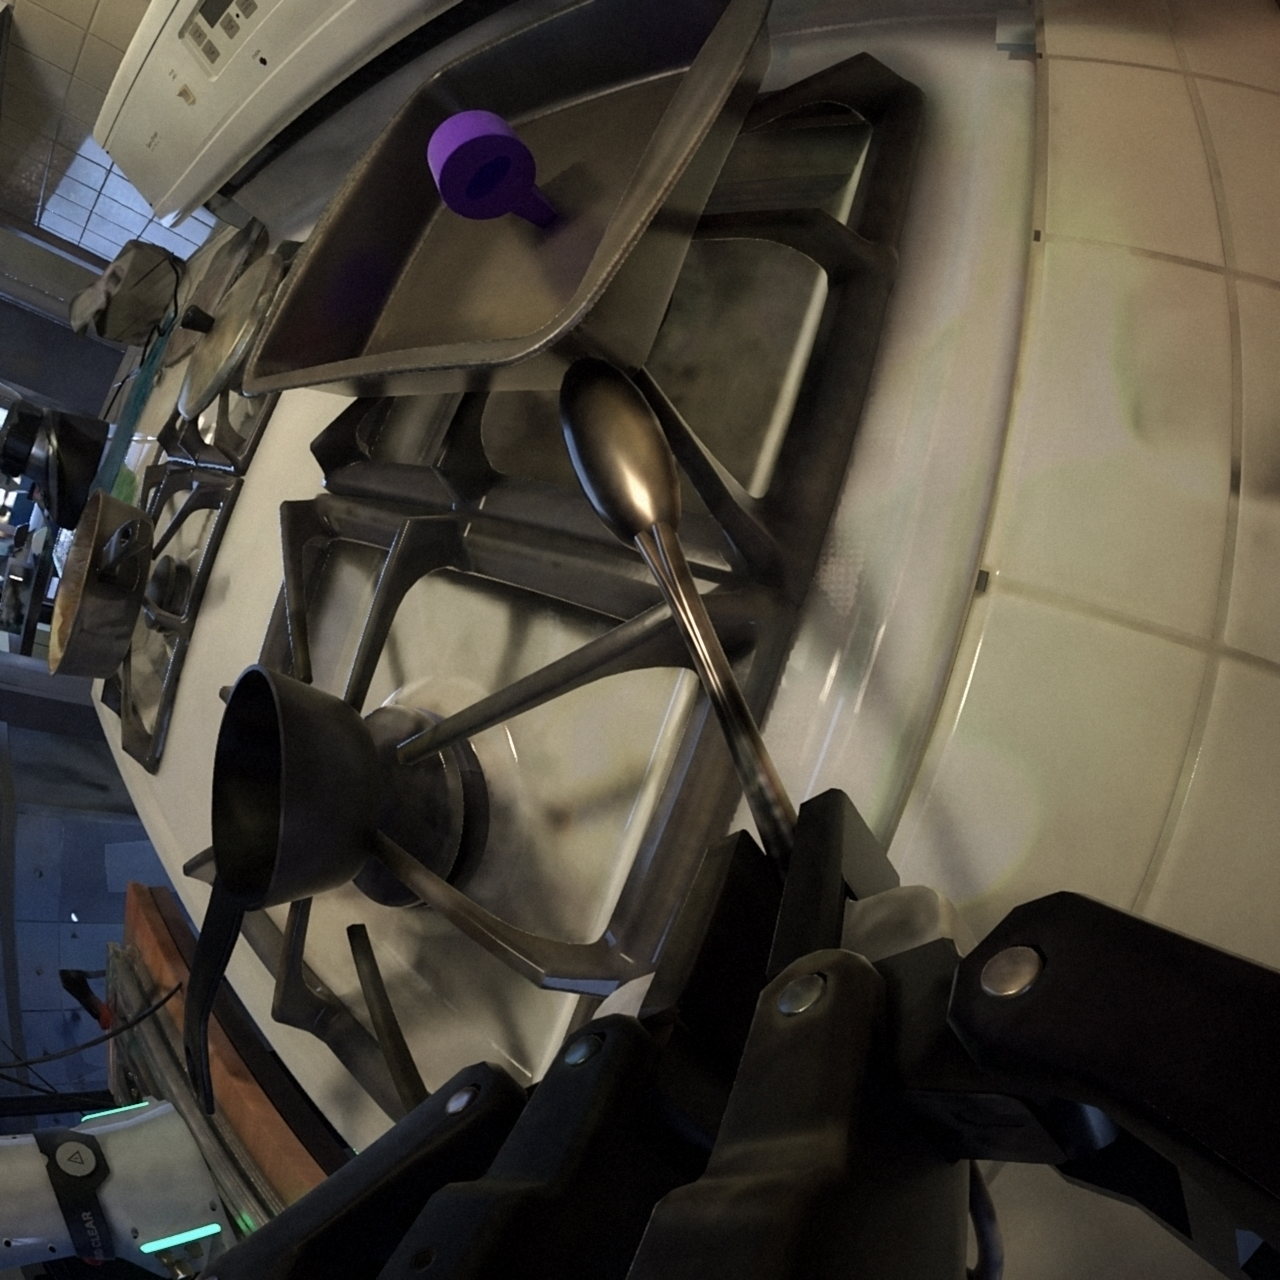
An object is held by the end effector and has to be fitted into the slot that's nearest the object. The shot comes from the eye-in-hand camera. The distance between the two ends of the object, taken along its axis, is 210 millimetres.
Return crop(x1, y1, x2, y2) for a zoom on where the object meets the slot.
crop(290, 20, 920, 650)
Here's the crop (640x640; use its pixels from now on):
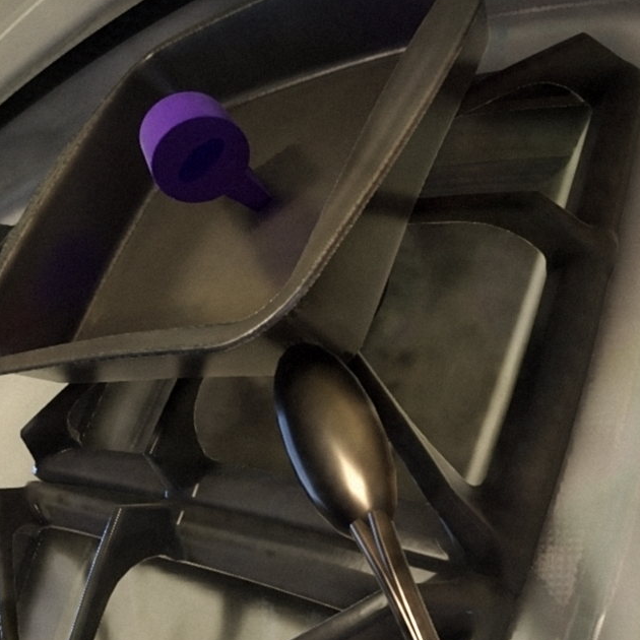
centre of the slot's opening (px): (201, 160)
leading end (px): (288, 348)
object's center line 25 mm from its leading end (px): (322, 416)
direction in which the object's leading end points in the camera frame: [-0.35, -0.84, 0.42]
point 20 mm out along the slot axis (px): (211, 179)
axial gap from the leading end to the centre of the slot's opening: 124 mm
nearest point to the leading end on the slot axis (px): (300, 341)
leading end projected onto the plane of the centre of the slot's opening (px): (193, 165)
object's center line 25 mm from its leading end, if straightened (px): (322, 416)
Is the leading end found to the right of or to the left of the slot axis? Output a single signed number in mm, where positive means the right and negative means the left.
-3
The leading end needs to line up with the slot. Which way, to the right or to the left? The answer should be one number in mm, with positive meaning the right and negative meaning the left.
3
